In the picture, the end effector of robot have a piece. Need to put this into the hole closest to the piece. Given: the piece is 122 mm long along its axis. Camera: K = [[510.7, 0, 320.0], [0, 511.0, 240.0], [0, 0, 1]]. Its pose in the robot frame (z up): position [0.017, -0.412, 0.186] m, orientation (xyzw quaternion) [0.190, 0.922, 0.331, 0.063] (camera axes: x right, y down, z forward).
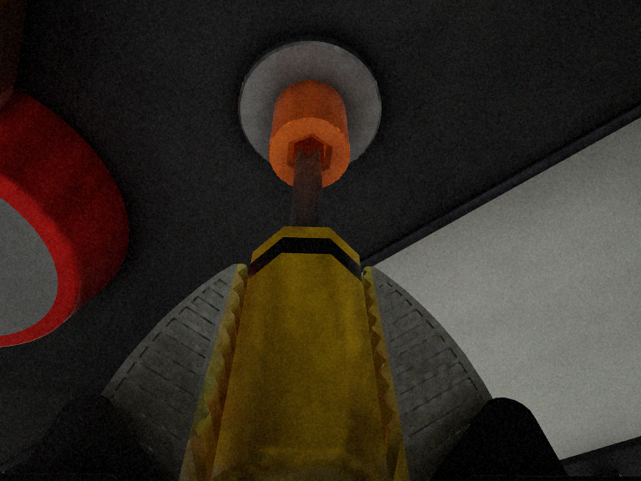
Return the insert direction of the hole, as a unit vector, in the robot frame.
[0.00, 0.00, -1.00]
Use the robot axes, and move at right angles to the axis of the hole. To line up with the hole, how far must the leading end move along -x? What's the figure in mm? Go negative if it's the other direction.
0.4
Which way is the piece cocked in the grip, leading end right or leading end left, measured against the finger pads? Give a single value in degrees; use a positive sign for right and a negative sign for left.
0
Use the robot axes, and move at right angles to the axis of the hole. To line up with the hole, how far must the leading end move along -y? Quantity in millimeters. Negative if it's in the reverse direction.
-0.1
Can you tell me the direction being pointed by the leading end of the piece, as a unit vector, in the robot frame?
[0.05, 0.11, -0.99]
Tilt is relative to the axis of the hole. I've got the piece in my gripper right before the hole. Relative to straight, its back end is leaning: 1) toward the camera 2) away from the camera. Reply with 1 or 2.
1
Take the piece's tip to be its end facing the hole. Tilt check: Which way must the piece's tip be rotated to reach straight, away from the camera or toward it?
The tip must be rotated 7° toward the camera.
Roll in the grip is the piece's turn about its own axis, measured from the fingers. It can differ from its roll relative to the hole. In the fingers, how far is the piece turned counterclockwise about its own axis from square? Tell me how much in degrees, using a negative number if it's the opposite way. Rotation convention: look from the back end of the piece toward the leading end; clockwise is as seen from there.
-1
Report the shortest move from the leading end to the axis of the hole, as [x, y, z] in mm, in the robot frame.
[-0.4, 0.1, 0.0]
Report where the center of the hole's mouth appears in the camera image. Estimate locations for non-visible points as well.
[309, 155]
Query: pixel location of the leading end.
[308, 158]
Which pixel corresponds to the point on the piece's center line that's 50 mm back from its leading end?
[306, 236]
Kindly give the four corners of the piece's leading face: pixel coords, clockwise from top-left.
[297, 148], [319, 148], [318, 169], [296, 168]
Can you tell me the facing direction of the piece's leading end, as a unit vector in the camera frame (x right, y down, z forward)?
[-0.01, -0.53, 0.85]
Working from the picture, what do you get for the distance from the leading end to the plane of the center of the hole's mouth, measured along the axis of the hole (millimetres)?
1.9 mm
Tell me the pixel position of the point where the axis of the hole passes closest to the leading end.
[309, 158]
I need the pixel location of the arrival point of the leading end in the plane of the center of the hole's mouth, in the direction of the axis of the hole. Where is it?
[308, 156]
